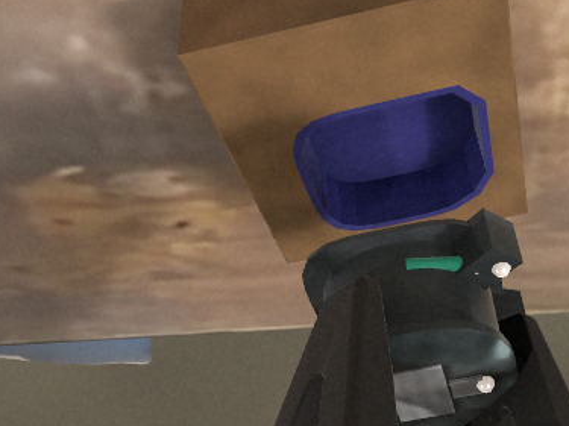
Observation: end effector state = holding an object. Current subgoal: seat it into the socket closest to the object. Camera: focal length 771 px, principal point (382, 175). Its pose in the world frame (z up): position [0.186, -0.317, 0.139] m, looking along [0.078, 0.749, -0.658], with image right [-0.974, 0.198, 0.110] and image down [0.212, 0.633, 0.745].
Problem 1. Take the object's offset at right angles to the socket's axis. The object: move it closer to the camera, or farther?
Farther

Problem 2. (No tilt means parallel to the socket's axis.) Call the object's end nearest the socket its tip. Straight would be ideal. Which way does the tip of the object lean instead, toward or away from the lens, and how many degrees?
Away from the lens, 2°

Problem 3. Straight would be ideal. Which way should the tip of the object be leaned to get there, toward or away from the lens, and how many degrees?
Toward the lens, 2°

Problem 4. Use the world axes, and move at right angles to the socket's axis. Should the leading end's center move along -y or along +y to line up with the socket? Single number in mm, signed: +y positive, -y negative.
8.2

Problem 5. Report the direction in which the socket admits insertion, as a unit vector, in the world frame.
[0.00, 0.00, -1.00]

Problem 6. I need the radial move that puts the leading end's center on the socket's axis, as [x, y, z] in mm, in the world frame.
[0.2, 8.2, 0.0]

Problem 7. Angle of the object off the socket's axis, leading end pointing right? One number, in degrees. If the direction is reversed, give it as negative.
1

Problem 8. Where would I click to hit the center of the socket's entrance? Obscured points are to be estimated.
(397, 167)

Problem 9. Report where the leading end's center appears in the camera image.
(415, 285)

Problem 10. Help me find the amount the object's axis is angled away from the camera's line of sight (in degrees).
55°

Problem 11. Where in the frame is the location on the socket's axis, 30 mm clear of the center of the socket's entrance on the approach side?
(416, 279)

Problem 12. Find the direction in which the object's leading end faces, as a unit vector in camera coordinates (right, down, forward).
[-0.09, -0.72, 0.69]

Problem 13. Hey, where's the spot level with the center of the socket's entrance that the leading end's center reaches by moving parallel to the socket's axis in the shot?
(391, 142)
